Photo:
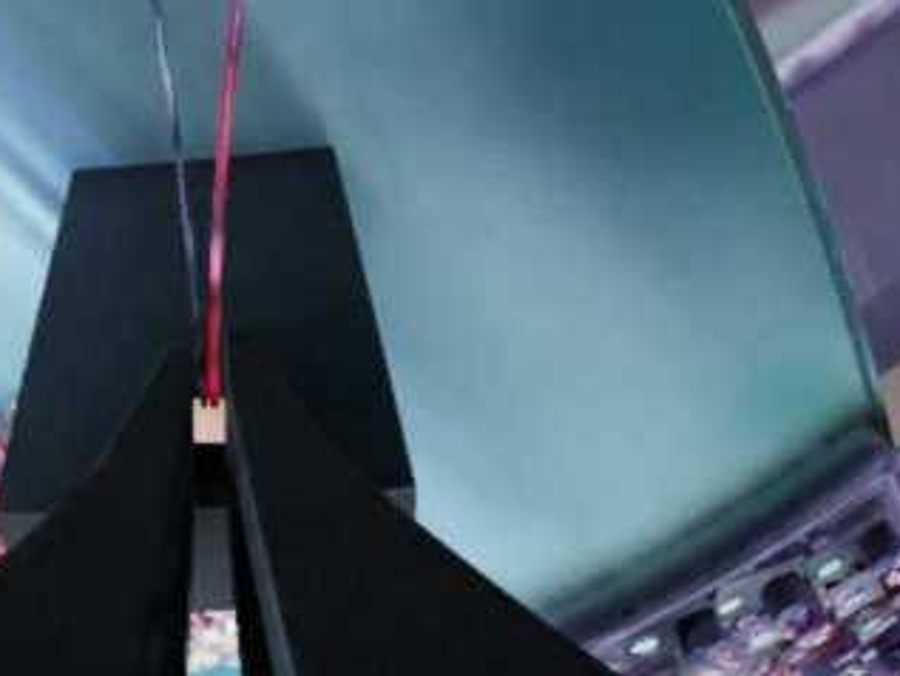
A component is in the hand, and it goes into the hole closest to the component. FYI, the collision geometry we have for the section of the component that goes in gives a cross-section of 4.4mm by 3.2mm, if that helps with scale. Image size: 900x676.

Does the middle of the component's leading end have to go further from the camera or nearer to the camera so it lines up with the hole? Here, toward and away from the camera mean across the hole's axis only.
nearer

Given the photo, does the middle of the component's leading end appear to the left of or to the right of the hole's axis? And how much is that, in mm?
right, 0.4 mm

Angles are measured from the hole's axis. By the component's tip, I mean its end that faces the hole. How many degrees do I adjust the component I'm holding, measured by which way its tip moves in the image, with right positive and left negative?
6°

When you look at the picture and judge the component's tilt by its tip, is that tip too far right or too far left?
The tip is too far left.

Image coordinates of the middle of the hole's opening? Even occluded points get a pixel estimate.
(212, 463)

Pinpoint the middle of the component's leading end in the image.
(210, 435)

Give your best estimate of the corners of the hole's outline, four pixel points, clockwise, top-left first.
(181, 446), (243, 441), (245, 481), (180, 485)

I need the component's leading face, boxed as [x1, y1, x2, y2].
[193, 427, 227, 444]

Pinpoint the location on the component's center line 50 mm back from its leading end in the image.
(203, 95)

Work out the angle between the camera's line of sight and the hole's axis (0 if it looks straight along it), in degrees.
41°

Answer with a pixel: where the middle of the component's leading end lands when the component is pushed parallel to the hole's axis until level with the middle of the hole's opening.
(213, 454)

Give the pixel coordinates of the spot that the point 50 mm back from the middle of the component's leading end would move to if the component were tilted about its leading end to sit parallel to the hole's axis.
(155, 102)
